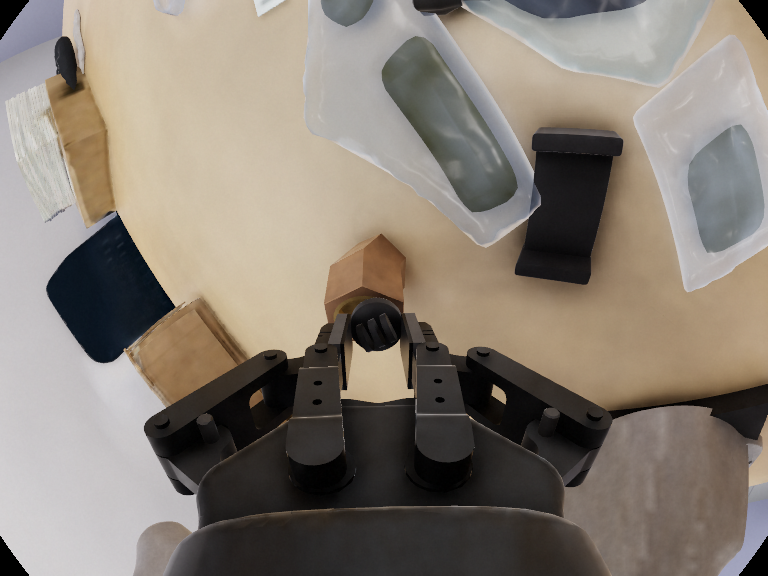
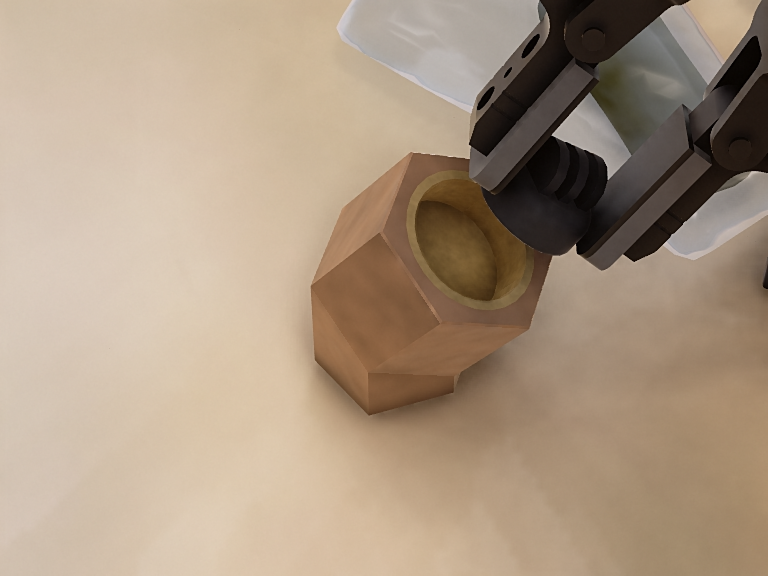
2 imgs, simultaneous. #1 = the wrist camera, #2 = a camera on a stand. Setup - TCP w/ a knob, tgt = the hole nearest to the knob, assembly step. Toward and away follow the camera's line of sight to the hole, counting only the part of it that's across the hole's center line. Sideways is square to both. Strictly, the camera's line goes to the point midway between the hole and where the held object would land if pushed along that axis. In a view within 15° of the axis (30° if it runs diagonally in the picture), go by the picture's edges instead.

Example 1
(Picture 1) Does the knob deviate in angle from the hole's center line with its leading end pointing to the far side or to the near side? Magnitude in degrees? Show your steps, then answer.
If it were straight, the knob would be seen about 48° from end-on
It's seen about 24° from end-on
Its rear end leans 48 - 24 = 24° to the near side, so its leading end points to the far side
So: 24 deg to the far side
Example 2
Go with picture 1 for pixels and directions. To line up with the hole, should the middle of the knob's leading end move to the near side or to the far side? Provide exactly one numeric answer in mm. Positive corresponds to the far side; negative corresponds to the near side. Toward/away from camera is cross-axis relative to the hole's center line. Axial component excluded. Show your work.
Picture 1: leading end at [376, 321], hole at [365, 318]
Picture 2: leading end at [524, 213], hole at [471, 239]
Let g be the gap along the axis, d the offset away from picture 1's camera, and s the offset to the right in picture 1
s ≈ 6.2 mm
In picture 1 it looks 1.1 mm out along the axis: 0.74 g + 0.68 d - 0.02 s = 1.1
In picture 2 it looks 13.4 mm out along the axis: 0.67 g - 0.68 d + 0.31 s = 13.4
Solving: g = 9.0 mm, d = -8.0 mm
So: +8.0
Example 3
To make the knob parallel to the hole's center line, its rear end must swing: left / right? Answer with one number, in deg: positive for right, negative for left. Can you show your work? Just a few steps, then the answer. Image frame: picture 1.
Leading end at [376, 321]
20 mm back along its center line: [376, 338]
If it were straight, that would be at [376, 352]
The difference has a component of 0.3 px left
At about 2.13 px/mm, that's 0.3 / 2.13 = 0.1 mm
Its rear end leans asin(0.1 / 20) = 0° that way
So: 0
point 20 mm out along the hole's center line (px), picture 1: [364, 347]
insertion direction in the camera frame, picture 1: [-0.03, -0.67, 0.74]
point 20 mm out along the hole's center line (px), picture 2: [519, 204]
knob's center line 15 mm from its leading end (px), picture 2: [565, 169]
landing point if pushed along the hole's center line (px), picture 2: [502, 229]
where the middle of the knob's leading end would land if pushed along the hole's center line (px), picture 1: [376, 308]
